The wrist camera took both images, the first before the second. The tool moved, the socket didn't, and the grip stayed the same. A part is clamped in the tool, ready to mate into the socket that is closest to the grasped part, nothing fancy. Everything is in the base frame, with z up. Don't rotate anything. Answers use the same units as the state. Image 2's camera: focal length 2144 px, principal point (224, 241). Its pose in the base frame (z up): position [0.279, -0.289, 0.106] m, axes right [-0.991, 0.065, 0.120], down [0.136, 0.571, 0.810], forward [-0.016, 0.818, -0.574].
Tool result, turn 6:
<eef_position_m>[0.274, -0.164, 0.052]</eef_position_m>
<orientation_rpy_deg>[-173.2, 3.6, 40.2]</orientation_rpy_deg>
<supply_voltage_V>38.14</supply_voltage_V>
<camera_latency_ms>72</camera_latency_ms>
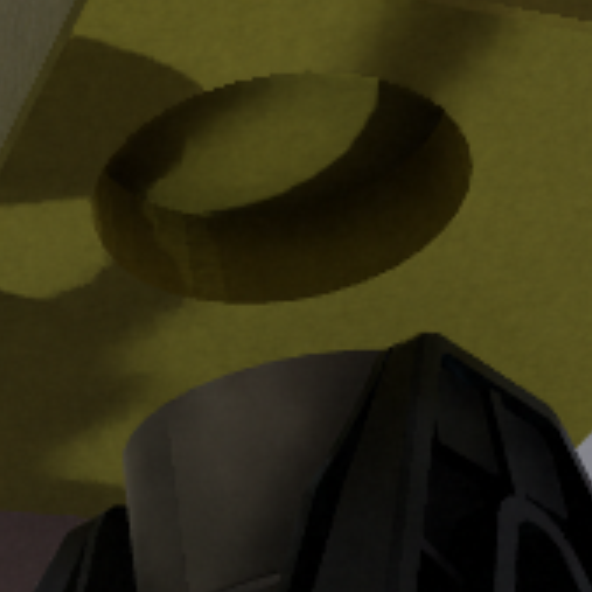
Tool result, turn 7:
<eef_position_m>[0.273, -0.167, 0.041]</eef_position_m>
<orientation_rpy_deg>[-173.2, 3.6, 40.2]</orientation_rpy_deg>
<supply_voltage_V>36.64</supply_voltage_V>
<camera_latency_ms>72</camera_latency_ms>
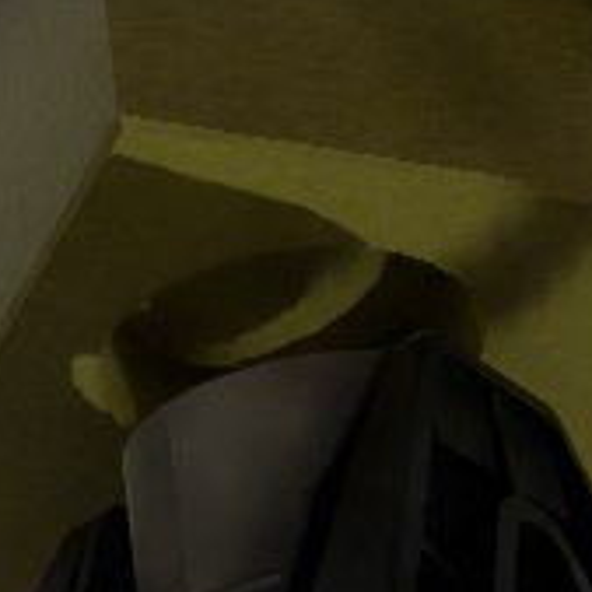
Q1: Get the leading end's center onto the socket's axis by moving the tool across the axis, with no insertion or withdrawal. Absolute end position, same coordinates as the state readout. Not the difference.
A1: [0.274, -0.167, 0.041]
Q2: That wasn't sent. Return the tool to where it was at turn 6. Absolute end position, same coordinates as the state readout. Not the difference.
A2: [0.274, -0.164, 0.052]
